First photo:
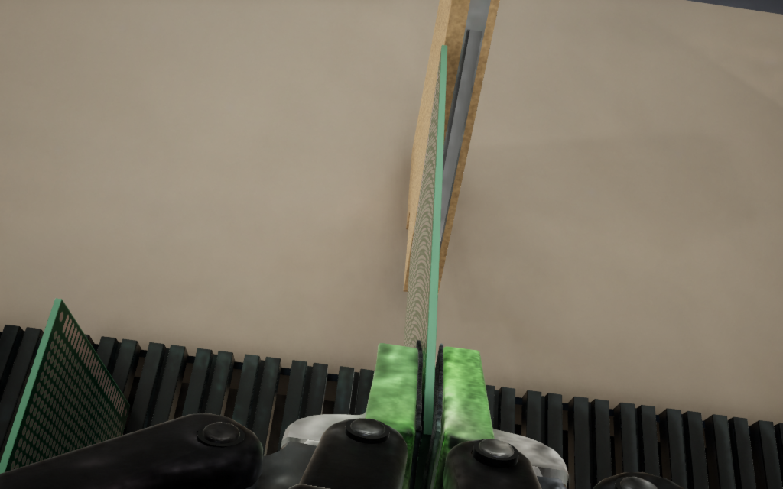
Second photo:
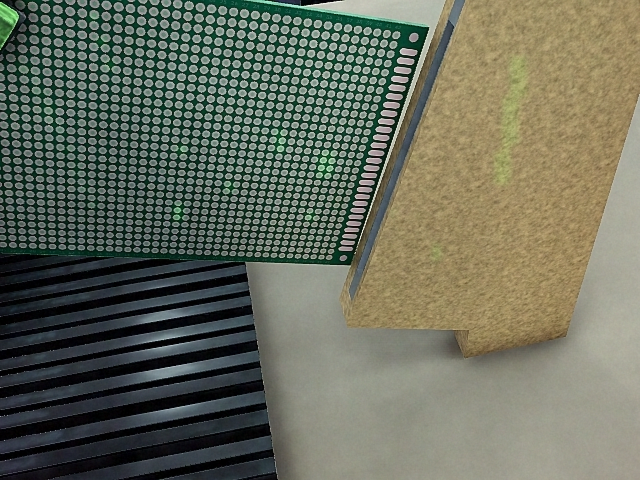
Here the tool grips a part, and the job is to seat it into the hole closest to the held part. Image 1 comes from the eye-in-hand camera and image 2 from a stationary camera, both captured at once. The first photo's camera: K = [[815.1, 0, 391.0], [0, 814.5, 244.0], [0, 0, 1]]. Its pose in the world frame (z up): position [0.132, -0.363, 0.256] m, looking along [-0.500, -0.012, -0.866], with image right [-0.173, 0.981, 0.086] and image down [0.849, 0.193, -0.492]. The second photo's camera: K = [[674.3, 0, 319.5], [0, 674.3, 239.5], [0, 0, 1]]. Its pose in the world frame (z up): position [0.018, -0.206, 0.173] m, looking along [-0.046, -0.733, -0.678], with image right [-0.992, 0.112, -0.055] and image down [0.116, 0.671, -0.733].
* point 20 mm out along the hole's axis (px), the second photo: (329, 158)
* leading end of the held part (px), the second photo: (384, 160)

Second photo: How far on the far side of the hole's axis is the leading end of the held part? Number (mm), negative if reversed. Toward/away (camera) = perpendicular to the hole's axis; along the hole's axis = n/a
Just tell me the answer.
7

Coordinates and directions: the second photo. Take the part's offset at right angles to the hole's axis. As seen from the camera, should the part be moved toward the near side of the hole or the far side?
near
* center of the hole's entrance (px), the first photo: (450, 155)
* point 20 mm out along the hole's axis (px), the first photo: (449, 198)

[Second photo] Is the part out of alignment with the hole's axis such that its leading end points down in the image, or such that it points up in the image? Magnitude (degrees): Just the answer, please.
up, 1 degree

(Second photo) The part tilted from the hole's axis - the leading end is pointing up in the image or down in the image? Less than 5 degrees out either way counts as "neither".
neither
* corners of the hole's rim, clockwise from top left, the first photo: (467, 29), (482, 31), (437, 255), (425, 254)

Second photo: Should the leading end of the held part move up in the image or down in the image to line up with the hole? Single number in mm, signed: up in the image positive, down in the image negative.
-1

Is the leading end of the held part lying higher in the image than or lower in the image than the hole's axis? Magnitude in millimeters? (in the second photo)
higher, 1 mm
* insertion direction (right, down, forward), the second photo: [0.95, 0.06, 0.29]
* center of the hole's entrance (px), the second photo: (398, 165)
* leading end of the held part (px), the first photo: (426, 163)
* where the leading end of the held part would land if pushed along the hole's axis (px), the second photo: (389, 160)
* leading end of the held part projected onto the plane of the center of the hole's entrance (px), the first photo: (426, 160)
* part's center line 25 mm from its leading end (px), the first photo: (423, 219)
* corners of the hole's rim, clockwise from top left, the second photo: (448, 19), (454, 26), (360, 278), (357, 269)

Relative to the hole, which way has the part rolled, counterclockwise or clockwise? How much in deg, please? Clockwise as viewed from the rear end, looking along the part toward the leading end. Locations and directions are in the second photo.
counterclockwise, 1 degree
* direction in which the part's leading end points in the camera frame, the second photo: [0.96, 0.04, 0.29]
